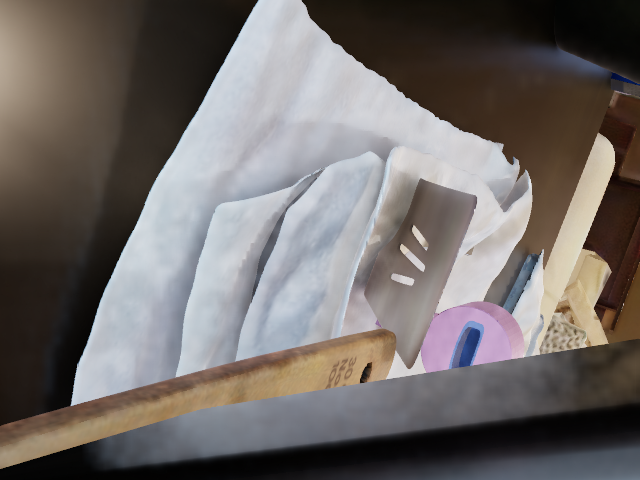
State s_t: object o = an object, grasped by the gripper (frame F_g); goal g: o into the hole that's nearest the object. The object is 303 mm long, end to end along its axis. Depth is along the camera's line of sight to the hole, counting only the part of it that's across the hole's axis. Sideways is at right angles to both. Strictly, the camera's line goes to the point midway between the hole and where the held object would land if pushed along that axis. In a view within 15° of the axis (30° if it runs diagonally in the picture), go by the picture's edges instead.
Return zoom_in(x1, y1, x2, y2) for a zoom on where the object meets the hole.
zoom_in(180, 150, 510, 480)
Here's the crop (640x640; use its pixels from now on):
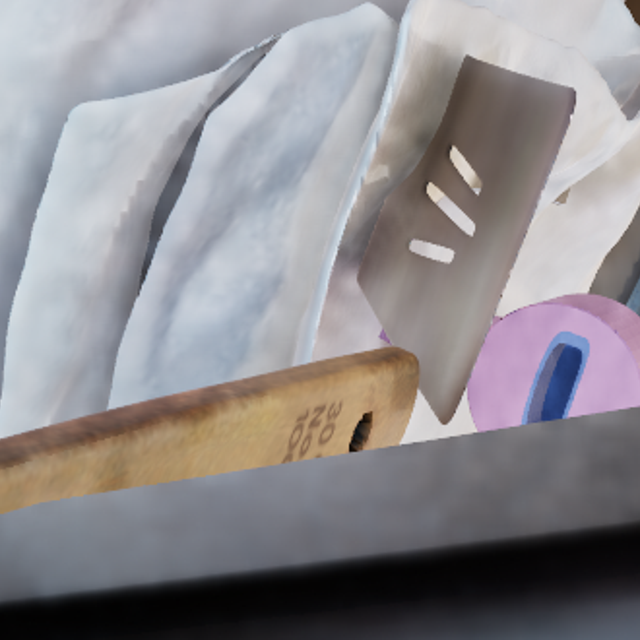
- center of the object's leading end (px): (392, 409)

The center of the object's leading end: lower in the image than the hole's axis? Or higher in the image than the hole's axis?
higher

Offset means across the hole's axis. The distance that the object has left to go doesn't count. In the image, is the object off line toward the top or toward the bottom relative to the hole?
Toward the top

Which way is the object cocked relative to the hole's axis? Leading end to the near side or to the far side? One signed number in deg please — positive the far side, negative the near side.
-1.3
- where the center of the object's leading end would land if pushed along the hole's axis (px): (550, 345)
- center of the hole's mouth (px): (552, 392)

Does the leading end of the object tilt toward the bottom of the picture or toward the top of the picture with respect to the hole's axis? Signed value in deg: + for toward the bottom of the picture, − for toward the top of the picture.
1.3
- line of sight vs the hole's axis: 16.0 deg
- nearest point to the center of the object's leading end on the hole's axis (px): (394, 475)
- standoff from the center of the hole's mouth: 102.6 mm
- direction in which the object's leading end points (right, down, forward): [0.44, 0.01, 0.90]
